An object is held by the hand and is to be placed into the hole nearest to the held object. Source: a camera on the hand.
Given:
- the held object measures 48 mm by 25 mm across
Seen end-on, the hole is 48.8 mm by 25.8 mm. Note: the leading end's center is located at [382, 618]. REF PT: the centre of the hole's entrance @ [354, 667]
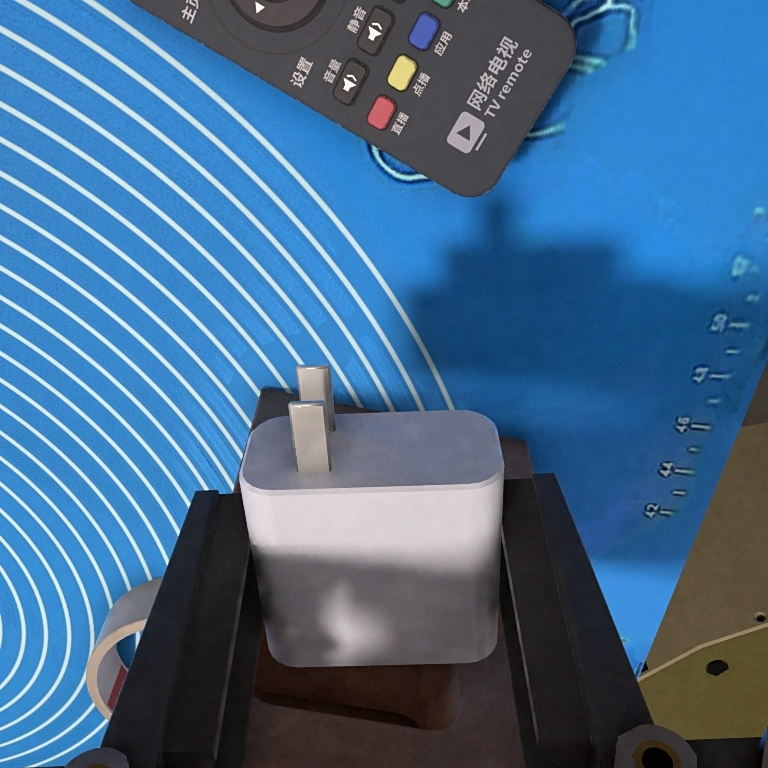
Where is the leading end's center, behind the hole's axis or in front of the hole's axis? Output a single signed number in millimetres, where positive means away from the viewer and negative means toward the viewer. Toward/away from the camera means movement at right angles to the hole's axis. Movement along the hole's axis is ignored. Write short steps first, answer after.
Leading end at [382, 618], hole at [354, 667]
Gap along the axis ≈ 16.8 mm
Pushed straight in, it lands at [366, 669]
Its miss has a component of 2.5 px away from the viewer
Scale that way ≈ 3.58 px/mm
Offset = 2.5 / 3.58 = 0.7 mm
Answer: +0.7
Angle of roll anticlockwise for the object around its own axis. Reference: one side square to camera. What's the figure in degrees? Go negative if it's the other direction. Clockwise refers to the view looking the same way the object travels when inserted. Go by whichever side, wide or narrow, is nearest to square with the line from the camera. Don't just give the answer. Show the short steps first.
Across its leading end, its midline runs from [271, 621] to [494, 615]
Square to the camera, that would run from [271, 626] to [493, 610]
So it's rolled about 3° clockwise
Answer: -3
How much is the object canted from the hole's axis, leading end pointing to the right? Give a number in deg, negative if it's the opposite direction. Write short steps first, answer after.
Leading end at [382, 618]
50 mm back along its center line: [370, 426]
If it were straight, that would be at [444, 433]
The difference has a component of 72.2 px to the left
At about 5.45 px/mm, that's 72.2 / 5.45 = 13.2 mm
Its tail end leans asin(13.2 / 50) = 15° that way, so its leading end points to the right
Answer: +15
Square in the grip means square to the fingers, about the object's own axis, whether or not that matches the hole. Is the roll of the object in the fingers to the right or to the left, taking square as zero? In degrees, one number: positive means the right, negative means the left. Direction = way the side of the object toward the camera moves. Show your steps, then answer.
Across its leading end, its midline runs from [271, 621] to [494, 615]
Square in the fingers, that would run from [271, 622] to [494, 614]
So it's rolled about 1° to the left
Answer: -1
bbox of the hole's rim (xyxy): [237, 605, 462, 735]
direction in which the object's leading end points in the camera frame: [0.05, 0.86, 0.52]
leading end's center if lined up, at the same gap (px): [371, 616]
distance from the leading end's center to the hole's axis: 2.5 mm
